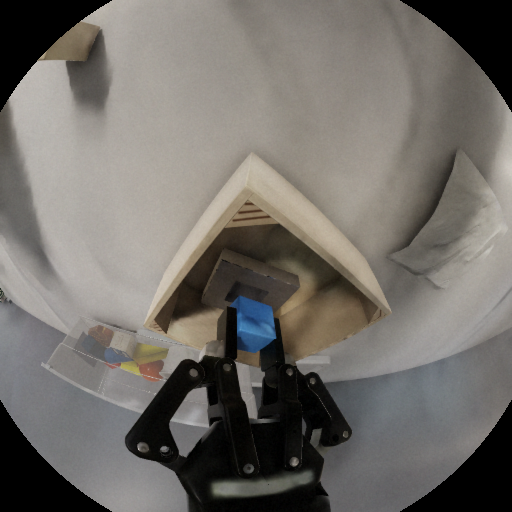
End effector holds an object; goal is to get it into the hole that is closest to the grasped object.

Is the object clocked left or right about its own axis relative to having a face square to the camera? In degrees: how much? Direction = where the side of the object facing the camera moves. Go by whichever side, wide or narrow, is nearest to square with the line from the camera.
Right, 33°

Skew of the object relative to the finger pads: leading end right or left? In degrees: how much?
0°

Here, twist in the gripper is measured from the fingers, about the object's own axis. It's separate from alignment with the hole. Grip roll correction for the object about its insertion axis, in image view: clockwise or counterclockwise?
counterclockwise

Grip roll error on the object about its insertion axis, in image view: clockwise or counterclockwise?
clockwise

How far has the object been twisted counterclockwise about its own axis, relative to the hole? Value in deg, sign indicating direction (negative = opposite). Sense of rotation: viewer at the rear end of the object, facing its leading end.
-7

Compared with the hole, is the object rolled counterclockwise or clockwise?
Clockwise

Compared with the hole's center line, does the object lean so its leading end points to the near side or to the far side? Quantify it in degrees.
Far side, 1°

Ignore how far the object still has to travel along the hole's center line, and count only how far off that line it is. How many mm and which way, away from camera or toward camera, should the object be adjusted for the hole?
5.1 mm away from the camera.

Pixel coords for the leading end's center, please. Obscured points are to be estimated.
x=246, y=309

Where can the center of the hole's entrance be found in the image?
x=245, y=296

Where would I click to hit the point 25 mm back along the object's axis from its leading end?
x=248, y=338

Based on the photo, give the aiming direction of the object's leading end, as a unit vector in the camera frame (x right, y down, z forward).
[-0.06, -0.63, 0.77]

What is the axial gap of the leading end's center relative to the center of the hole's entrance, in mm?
17.6 mm

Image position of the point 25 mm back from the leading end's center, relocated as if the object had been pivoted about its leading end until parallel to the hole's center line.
x=245, y=338
